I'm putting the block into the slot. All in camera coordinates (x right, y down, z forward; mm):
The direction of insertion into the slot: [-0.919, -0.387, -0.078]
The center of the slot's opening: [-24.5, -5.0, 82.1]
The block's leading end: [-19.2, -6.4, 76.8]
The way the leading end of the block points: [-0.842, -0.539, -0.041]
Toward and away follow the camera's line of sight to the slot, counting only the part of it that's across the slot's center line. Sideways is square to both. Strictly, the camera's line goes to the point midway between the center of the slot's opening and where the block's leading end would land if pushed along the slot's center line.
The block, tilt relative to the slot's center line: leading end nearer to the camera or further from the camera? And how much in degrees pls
further, 2°

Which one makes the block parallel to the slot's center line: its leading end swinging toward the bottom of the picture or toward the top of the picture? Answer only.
down

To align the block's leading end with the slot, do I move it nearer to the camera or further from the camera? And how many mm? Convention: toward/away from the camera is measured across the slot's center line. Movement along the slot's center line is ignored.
further, 5.7 mm

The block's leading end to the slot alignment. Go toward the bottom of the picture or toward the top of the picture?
down
